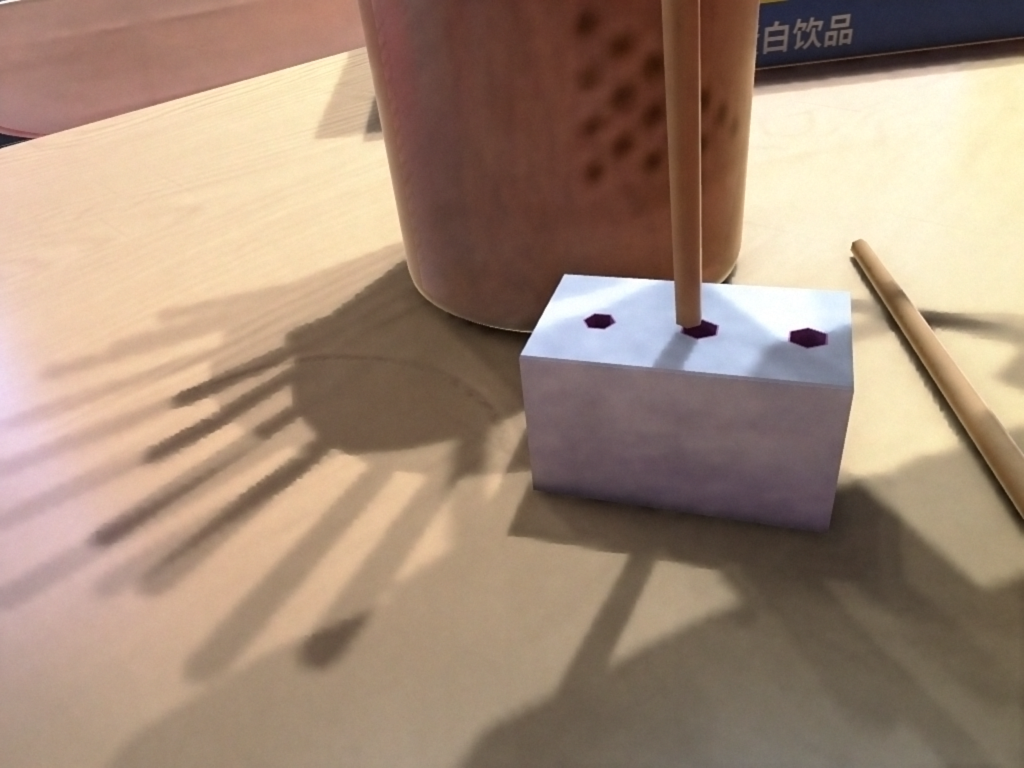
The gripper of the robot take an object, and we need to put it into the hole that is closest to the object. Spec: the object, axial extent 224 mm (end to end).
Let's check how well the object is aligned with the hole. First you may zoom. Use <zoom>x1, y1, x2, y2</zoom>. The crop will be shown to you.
<zoom>580, 200, 790, 410</zoom>
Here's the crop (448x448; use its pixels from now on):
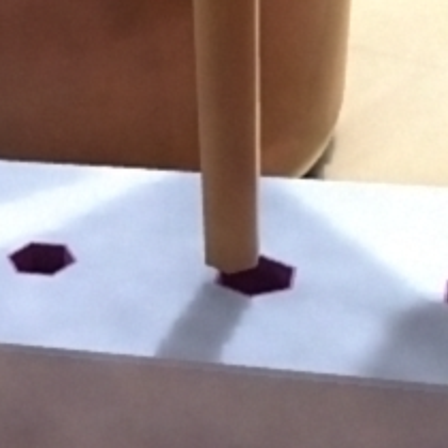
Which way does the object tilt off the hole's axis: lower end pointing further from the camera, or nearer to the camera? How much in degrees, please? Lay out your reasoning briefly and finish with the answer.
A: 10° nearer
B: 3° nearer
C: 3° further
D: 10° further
Lower end at (232, 257)
10 mm back along its center line: (229, 153)
If it were straight, that would be at (236, 148)
The difference has a component of 3.8 px nearer to the camera
At about 5.88 px/mm, that's 3.8 / 5.88 = 0.6 mm
Its rear end leans asin(0.6 / 10) = 3° that way, so its lower end points further from the camera
Answer: C
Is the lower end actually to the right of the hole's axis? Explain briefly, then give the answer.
Lower end at (232, 257), hole at (255, 275)
Gap along the axis ≈ 2.2 mm
Pushed straight in, it lands at (231, 280)
Its miss has a component of 23.5 px to the left
Scale that way ≈ 12.27 px/mm
Offset = 23.5 / 12.27 = 1.9 mm
Answer: no
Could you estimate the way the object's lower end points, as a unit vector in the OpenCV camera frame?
[0.16, 0.78, 0.61]
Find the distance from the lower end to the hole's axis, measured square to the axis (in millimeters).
2.1
